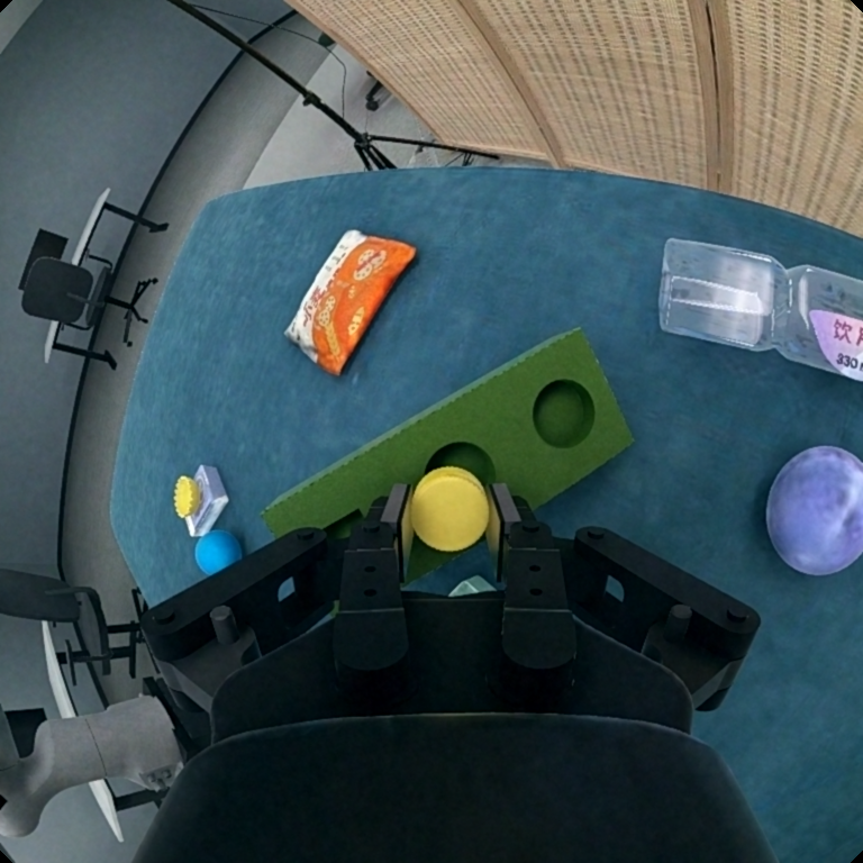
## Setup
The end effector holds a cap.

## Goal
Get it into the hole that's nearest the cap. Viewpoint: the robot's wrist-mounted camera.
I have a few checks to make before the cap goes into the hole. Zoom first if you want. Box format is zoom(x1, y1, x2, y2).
zoom(370, 400, 540, 570)
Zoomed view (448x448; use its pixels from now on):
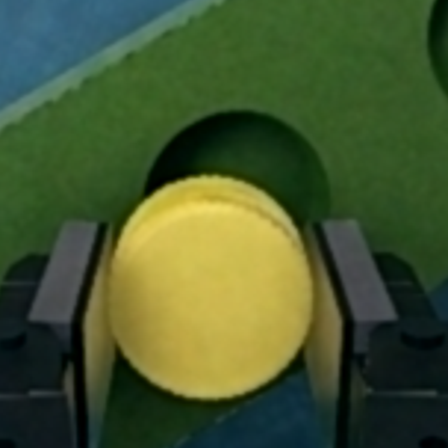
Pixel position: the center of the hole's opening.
(237, 206)
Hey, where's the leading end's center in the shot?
(209, 269)
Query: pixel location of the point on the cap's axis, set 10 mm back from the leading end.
(209, 286)
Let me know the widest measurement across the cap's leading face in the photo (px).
190 px
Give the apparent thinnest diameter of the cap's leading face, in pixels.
184 px
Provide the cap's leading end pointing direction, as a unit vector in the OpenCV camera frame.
[0.04, -0.07, 1.00]
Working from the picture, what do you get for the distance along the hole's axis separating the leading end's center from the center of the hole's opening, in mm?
5.1 mm
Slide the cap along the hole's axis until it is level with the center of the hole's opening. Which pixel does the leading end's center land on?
(205, 262)
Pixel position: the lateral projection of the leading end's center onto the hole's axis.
(243, 212)
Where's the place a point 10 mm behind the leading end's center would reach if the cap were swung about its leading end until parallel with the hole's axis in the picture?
(219, 286)
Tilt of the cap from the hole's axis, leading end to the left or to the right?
Right
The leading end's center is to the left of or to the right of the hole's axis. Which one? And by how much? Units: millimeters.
Left, 5.3 mm
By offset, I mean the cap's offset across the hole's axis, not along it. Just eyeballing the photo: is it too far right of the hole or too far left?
It's too far left.
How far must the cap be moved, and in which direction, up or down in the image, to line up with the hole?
9.1 mm up
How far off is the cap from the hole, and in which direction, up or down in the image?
9.1 mm down
